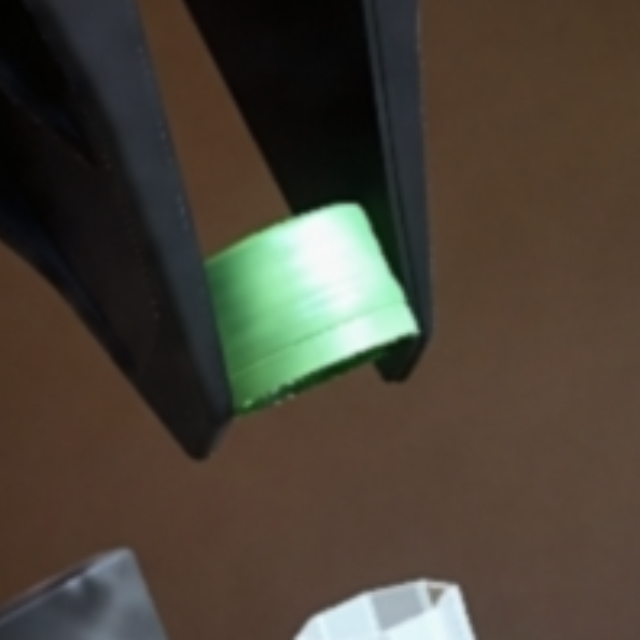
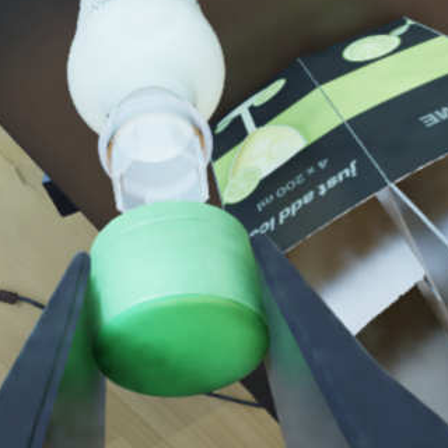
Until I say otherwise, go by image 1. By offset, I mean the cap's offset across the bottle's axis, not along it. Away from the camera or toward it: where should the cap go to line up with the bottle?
Away from it

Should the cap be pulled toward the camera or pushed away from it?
pushed

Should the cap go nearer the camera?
No

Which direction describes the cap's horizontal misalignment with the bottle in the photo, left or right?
Right

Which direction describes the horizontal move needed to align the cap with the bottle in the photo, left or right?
Left

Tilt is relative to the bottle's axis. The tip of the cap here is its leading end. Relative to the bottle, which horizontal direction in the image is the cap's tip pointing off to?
Right

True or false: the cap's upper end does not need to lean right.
false

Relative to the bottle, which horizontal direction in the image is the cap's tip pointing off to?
Right

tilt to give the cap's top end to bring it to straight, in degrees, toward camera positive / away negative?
+12°

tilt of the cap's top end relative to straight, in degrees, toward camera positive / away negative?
-12°
